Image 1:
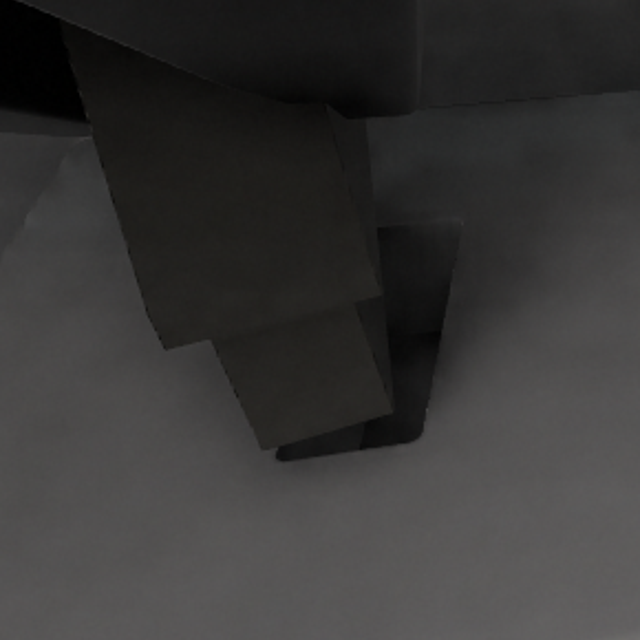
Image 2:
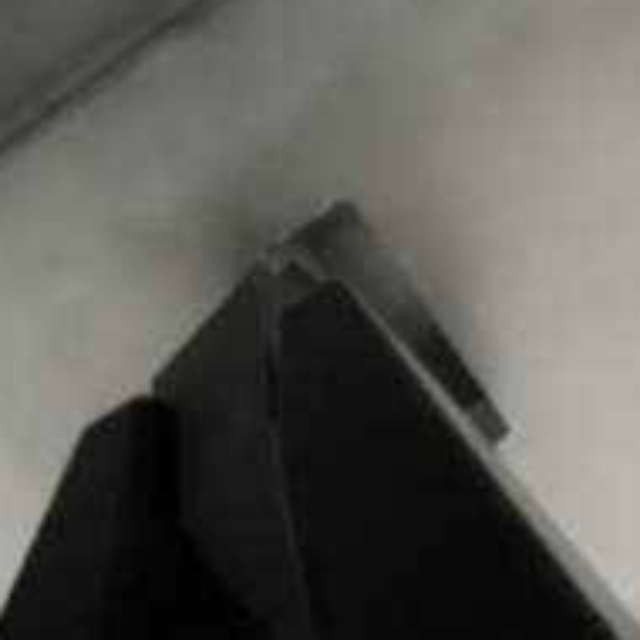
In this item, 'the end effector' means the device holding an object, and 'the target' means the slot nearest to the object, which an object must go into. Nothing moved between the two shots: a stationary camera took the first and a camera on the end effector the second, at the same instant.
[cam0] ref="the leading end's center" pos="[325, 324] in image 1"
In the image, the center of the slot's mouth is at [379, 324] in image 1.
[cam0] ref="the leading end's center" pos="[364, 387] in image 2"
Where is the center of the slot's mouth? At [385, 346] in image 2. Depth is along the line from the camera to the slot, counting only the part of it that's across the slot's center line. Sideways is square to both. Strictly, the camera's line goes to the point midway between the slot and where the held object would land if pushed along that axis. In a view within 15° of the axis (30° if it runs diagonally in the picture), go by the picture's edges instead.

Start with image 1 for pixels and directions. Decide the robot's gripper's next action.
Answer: Swing the object's tail end 3 degrees towards the camera, pivoting on its leading end. Twist it 13 degrees clockwise, as seen from its tail end. Shift the object 2.6 mm right. Then guide it straight in.

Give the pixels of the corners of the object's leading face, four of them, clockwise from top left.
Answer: [265, 249], [376, 224], [395, 412], [261, 451]

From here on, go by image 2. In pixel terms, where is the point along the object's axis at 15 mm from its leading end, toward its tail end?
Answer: [325, 465]

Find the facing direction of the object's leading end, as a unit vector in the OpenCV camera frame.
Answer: [0.09, -0.33, 0.94]

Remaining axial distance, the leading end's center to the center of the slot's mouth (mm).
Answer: 1.8 mm

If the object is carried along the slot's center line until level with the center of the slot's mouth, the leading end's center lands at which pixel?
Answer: [367, 378]

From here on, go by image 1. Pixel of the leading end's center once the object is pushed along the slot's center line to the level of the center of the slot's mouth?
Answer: [333, 344]
